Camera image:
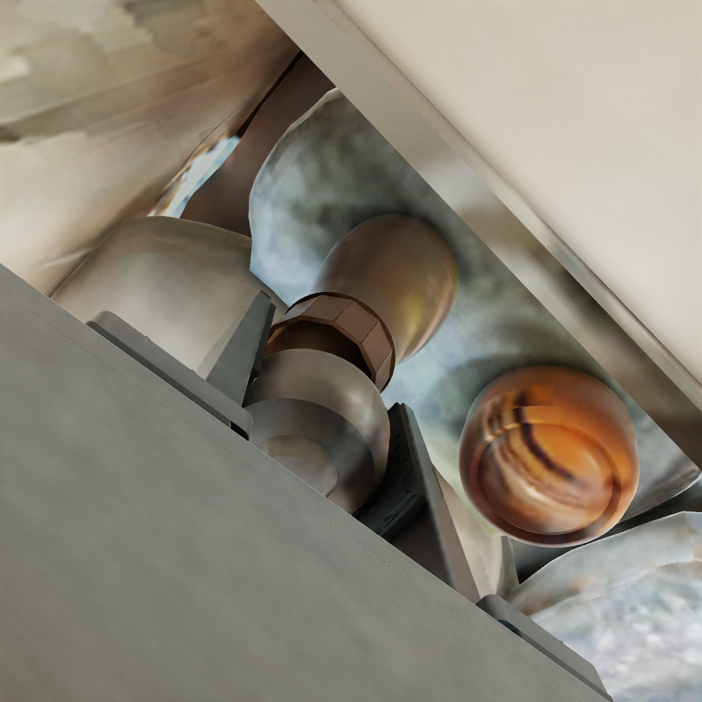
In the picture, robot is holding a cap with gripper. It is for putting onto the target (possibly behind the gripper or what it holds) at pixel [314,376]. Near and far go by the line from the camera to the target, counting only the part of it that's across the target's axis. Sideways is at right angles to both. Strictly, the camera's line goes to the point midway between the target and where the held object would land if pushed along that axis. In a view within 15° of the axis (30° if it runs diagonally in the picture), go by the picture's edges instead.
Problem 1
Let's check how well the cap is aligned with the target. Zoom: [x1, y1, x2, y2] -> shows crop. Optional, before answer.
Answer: [180, 230, 480, 530]
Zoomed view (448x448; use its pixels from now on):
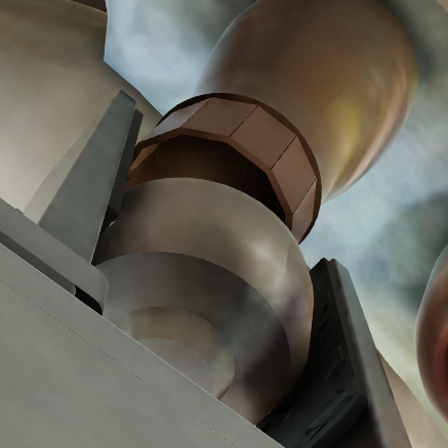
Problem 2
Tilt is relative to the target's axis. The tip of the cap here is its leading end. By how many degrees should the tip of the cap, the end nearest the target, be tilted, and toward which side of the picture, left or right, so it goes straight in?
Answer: 12° to the right
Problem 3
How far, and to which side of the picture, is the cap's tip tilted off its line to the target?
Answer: 12° to the left
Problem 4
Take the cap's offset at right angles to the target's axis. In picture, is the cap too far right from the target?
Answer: Yes
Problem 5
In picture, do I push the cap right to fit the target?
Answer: No
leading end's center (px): (191, 281)
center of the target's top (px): (201, 218)
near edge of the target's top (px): (253, 151)
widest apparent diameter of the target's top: 191 px
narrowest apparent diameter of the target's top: 160 px
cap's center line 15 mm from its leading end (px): (175, 334)
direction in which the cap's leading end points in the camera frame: [0.11, -0.48, 0.87]
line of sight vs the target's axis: 33°
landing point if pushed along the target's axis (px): (229, 230)
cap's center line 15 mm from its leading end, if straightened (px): (157, 326)
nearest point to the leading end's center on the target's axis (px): (159, 268)
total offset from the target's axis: 6 mm
